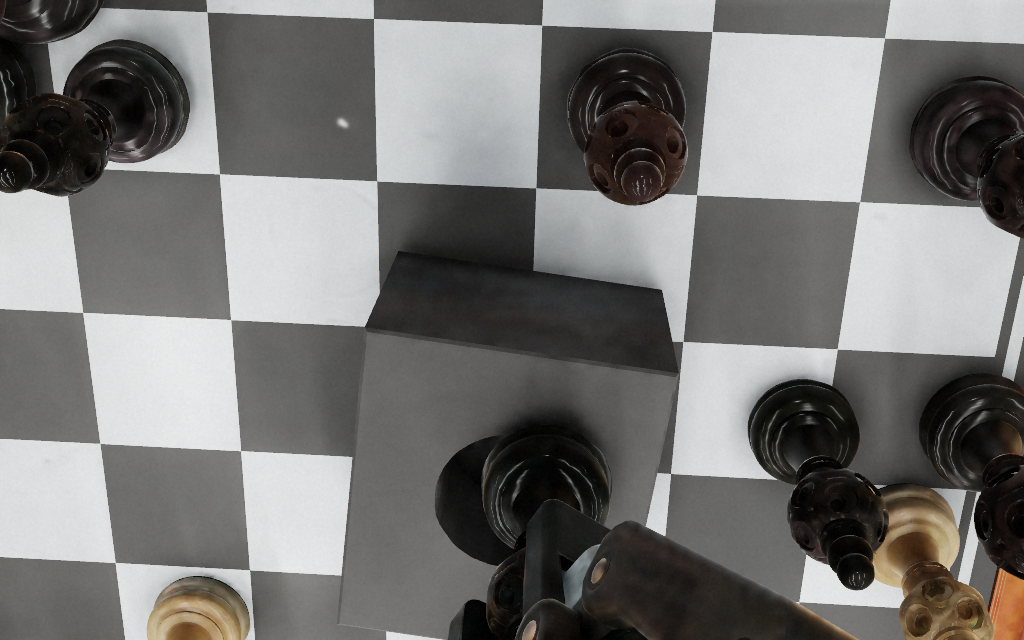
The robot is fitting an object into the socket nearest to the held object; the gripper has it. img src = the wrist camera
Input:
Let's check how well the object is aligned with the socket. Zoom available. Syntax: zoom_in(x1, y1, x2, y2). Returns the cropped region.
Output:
zoom_in(400, 220, 810, 630)
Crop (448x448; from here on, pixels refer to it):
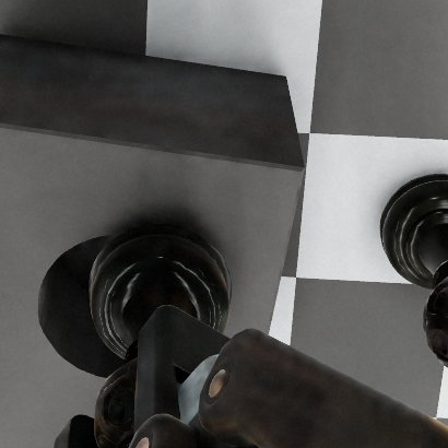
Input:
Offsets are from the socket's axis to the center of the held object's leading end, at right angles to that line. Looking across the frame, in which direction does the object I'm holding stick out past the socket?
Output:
To the right.
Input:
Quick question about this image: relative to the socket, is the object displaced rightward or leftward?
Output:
It's displaced rightward.
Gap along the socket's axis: 0.37 cm
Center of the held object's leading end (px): [160, 285]
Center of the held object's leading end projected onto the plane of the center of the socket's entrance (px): [161, 276]
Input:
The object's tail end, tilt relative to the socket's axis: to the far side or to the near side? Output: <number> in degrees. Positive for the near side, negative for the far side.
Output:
-0.1
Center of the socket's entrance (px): [121, 309]
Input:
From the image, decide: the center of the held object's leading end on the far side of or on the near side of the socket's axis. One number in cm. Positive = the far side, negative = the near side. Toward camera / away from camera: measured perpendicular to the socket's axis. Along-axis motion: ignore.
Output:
-0.85
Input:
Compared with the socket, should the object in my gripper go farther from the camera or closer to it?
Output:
It should go farther from the camera.
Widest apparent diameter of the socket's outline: 168 px
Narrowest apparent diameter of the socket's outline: 143 px
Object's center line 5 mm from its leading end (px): [160, 299]
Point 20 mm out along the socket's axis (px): [116, 365]
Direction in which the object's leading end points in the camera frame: [0.06, -0.38, 0.92]
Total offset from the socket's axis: 1.14 cm
